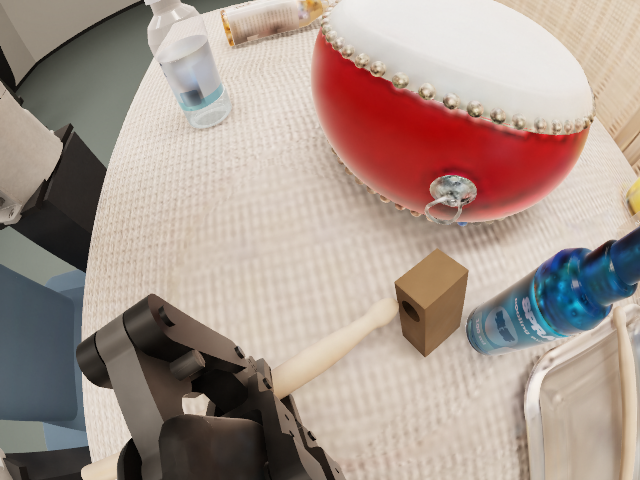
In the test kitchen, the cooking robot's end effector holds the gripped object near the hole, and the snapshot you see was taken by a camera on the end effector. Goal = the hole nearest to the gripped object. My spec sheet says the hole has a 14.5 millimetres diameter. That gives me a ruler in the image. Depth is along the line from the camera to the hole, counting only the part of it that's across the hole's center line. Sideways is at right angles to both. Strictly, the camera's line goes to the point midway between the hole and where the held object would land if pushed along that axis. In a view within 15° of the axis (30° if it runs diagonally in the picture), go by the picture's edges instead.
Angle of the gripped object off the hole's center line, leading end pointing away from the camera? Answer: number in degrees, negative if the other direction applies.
1
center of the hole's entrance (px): [410, 311]
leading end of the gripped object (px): [396, 301]
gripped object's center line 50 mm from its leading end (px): [320, 356]
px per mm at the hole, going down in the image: 1.8
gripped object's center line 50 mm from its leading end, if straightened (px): [320, 356]
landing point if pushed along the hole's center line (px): [399, 299]
